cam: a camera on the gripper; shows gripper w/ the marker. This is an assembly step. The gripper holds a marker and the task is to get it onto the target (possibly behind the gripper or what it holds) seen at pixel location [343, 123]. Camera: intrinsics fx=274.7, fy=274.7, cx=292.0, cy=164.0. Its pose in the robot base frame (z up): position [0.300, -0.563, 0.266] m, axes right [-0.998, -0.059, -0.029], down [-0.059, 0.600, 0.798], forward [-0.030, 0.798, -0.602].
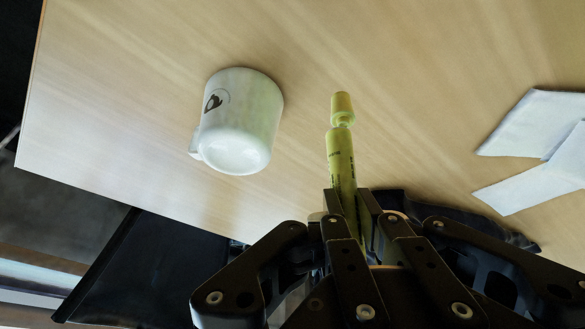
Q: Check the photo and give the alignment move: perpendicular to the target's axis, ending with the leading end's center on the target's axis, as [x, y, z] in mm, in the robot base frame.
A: [-4.4, -0.9, 0.0]

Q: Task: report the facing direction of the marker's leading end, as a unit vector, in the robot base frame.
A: [0.05, -0.19, -0.98]
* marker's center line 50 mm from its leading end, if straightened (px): (344, 193)

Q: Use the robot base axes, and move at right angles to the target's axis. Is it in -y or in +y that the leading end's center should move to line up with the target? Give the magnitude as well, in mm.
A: -y, 1 mm
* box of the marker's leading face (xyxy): [325, 126, 351, 139]

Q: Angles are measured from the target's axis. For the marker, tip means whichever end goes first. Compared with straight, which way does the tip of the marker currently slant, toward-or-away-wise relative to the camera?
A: Toward the camera
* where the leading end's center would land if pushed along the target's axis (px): (337, 124)
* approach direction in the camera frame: [0.03, -0.80, 0.60]

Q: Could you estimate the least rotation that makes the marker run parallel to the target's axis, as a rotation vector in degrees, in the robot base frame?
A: [11, 3, 0]
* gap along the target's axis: 9 mm

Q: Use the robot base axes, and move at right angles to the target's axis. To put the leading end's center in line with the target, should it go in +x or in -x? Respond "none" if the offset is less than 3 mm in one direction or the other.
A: -x
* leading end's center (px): (338, 133)
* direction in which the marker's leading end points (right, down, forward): [-0.01, -0.90, 0.44]
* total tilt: 11°
